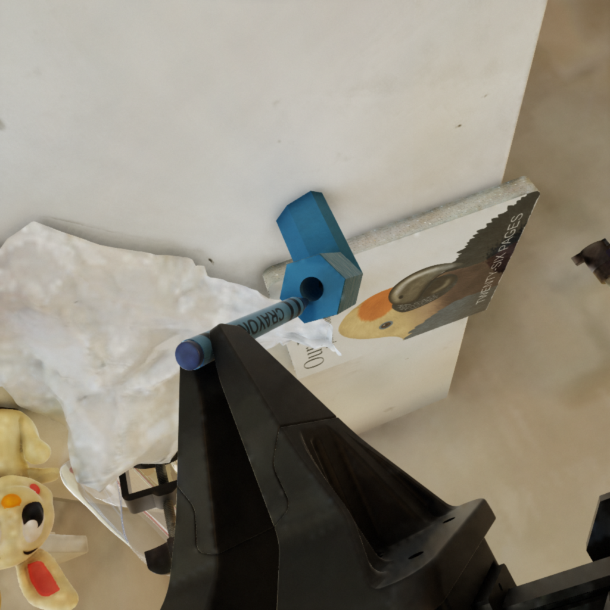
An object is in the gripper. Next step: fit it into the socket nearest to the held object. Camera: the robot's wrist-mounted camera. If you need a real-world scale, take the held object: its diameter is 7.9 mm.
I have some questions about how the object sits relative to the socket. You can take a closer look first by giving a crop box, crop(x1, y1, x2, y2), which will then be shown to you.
crop(250, 250, 350, 350)
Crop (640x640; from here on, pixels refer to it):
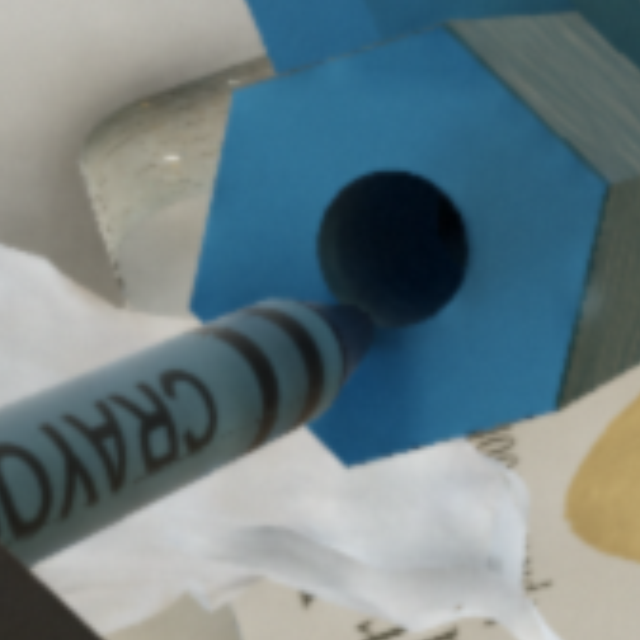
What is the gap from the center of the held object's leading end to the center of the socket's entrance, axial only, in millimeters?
1 mm
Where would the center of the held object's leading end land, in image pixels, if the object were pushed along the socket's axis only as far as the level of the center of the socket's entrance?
(355, 329)
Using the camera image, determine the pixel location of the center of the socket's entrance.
(392, 249)
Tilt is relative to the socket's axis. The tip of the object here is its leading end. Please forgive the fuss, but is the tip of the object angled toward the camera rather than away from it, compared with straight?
Yes
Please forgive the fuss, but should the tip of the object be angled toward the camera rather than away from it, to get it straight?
No
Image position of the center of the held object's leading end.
(351, 331)
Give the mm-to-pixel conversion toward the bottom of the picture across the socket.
15.7
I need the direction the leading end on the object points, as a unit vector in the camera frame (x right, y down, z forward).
[0.34, -0.16, 0.93]
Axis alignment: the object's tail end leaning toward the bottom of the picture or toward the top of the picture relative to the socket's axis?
Down
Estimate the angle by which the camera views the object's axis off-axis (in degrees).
22°
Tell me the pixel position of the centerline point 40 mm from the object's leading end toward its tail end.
(89, 451)
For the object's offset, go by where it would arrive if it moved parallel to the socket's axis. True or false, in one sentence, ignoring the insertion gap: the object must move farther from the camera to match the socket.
False, it must not move farther from the camera.
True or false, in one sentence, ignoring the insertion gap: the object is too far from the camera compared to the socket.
True, it is too far from the camera.
